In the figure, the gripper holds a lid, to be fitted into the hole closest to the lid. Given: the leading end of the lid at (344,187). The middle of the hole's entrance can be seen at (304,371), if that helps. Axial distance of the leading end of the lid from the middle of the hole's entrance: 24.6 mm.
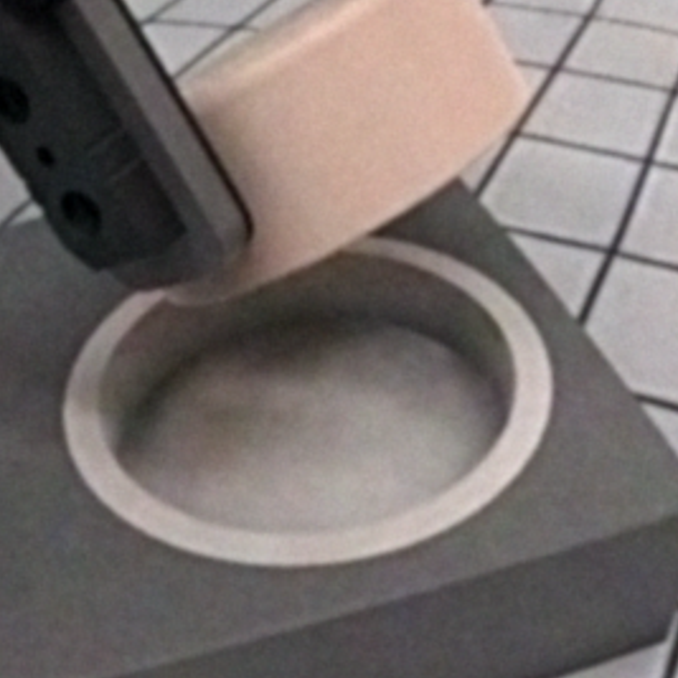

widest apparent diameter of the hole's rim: 420 px
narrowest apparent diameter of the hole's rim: 281 px
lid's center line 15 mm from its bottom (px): (292,103)
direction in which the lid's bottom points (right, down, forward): [0.54, 0.76, 0.37]
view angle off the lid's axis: 78 deg
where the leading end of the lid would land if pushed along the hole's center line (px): (353,313)
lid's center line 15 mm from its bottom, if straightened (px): (336,100)
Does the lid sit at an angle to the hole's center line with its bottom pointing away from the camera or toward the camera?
toward
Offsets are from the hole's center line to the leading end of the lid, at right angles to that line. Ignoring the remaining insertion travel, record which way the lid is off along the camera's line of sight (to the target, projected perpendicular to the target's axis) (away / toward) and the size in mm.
Away, 13.7 mm
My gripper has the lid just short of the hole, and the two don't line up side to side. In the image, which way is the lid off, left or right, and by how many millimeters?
Right, 8.8 mm
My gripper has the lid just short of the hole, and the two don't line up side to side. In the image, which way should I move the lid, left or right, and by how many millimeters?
Left, 8.8 mm
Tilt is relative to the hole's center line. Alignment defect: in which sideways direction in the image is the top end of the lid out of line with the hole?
Left
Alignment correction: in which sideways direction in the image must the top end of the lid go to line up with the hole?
Right
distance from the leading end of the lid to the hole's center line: 16.3 mm
